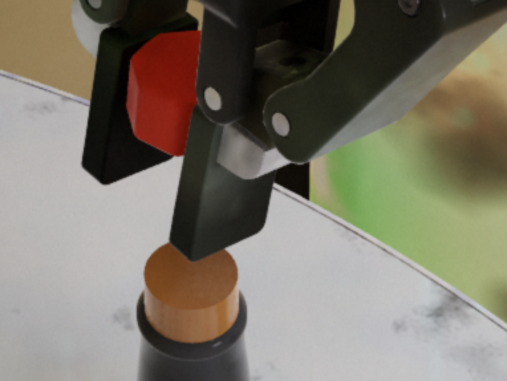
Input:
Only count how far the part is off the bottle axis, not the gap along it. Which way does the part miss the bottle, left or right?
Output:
left

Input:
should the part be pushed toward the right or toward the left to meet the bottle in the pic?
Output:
toward the right

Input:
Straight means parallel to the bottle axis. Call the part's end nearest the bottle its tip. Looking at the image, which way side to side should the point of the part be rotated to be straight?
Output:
Right

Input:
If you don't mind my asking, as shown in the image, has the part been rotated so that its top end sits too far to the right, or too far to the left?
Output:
Its top end sits 3° too far to the right.

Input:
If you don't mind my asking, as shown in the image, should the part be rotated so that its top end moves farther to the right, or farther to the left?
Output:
Its top end should move 3° farther to the left.

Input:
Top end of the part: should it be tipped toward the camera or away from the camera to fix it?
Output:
toward

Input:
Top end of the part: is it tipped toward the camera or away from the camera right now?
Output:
away

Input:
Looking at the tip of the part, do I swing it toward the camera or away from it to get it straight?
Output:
Away

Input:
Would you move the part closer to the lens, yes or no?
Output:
Yes
